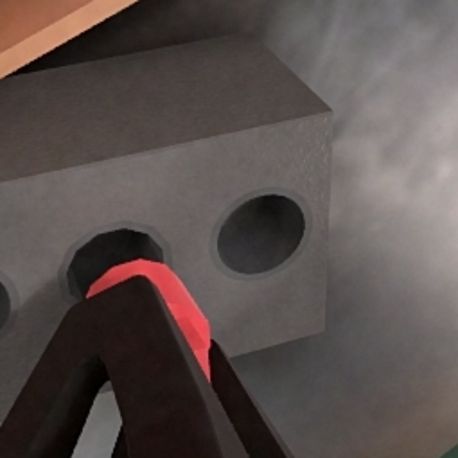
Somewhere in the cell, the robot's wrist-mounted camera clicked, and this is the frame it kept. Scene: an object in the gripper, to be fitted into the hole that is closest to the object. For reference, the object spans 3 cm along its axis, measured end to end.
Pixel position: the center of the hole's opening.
[116, 271]

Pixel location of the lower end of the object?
[131, 302]

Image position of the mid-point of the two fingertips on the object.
[146, 324]

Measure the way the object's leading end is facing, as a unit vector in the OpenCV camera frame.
[-0.38, -0.48, 0.79]

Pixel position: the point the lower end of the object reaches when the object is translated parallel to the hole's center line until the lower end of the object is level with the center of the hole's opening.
[110, 254]

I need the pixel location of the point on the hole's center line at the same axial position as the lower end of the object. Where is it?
[137, 319]

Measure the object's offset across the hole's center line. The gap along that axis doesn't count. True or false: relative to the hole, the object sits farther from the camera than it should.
False

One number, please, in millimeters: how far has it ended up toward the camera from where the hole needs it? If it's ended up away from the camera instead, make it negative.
+4 mm

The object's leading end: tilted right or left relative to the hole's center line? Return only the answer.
Left

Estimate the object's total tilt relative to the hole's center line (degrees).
5 degrees
